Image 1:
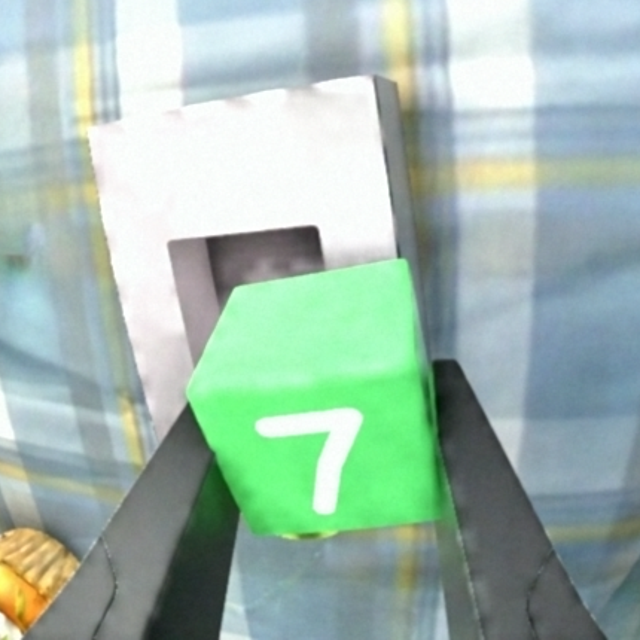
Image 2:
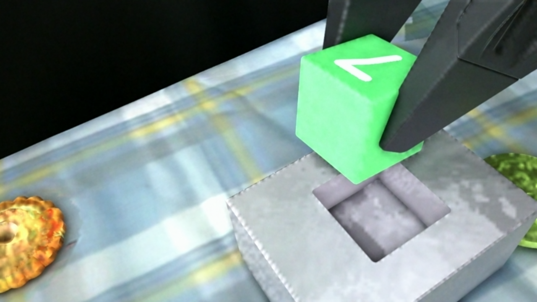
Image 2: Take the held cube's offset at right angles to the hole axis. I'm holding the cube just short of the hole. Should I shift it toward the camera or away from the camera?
I should shift it toward the camera.
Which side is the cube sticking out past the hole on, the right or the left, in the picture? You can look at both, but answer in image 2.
left
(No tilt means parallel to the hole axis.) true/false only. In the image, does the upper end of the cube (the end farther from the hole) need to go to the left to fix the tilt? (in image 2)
true
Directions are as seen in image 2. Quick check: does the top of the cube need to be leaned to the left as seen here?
Yes.
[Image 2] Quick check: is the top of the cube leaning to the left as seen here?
No.
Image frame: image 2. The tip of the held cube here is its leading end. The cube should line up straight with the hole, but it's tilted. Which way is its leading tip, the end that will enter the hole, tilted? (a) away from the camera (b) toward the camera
b
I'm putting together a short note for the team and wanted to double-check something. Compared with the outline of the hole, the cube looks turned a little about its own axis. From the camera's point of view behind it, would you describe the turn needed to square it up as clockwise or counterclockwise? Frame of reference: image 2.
Clockwise
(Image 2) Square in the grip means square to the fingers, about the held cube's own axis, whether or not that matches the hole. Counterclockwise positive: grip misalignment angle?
+10.5°
